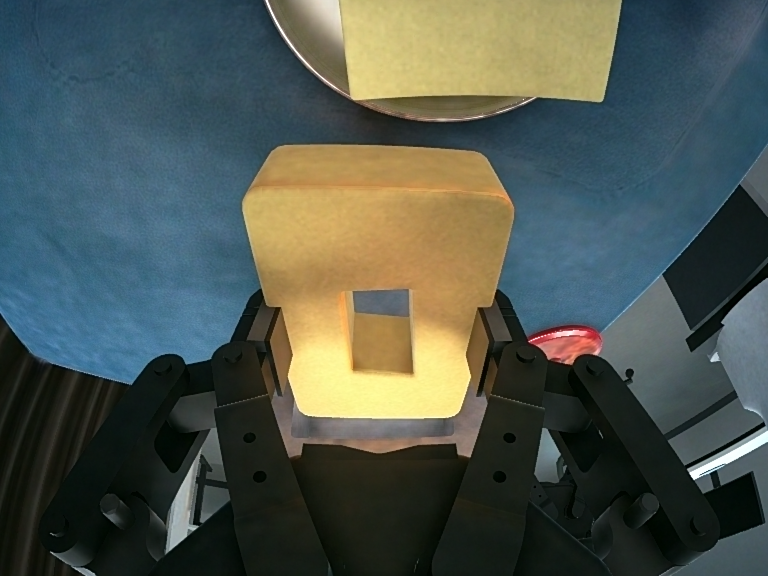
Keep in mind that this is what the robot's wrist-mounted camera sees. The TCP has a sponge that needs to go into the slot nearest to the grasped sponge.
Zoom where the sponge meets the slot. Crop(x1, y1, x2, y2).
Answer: crop(150, 70, 600, 520)
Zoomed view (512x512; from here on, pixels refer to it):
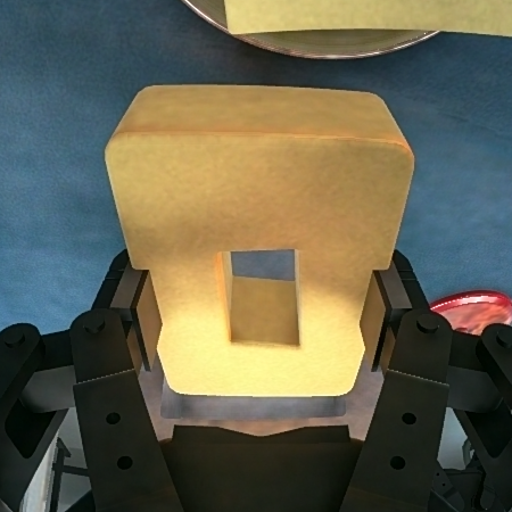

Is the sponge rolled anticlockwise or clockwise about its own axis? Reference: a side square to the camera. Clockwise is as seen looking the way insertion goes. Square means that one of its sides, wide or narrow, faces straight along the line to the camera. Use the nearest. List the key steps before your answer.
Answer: Across its leading end, its midline runs from x=179, y=361 to x=338, y=364
Square to the camera, that would run from x=180, y=358 to x=338, y=367
So it's rolled about 2° anticlockwise
Answer: anticlockwise

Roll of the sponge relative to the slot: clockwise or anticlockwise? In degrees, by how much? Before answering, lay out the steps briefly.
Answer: Across its leading end, its midline runs from x=179, y=361 to x=338, y=364
Matched to the slot, that would run from x=179, y=361 to x=338, y=364
So it's rolled about 0°
Answer: 0°

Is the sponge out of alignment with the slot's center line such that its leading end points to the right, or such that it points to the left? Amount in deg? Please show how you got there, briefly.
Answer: Leading end at x=259, y=364
50 mm back along its center line: x=264, y=272
If it were straight, that would be at x=250, y=290
The difference has a component of 16.2 px to the right
At about 3.38 px/mm, that's 16.2 / 3.38 = 4.8 mm
Its rear end leans asin(4.8 / 50) = 6° that way, so its leading end points to the left
Answer: left, 6°

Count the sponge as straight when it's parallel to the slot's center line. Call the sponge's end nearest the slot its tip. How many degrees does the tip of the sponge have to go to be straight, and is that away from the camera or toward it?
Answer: 7°, away from the camera

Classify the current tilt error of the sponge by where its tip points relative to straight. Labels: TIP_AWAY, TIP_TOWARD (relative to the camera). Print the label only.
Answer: TIP_TOWARD

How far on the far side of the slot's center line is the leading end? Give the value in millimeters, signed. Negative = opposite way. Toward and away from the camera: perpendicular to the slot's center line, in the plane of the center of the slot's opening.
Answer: 4.1

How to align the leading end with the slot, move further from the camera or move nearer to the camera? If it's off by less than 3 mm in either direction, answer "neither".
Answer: nearer
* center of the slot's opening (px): x=252, y=379
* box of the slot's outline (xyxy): [159, 339, 346, 418]
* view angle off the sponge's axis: 33°
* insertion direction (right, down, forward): [0.04, 0.64, 0.76]
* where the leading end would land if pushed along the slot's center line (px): x=259, y=369
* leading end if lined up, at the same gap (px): x=251, y=374
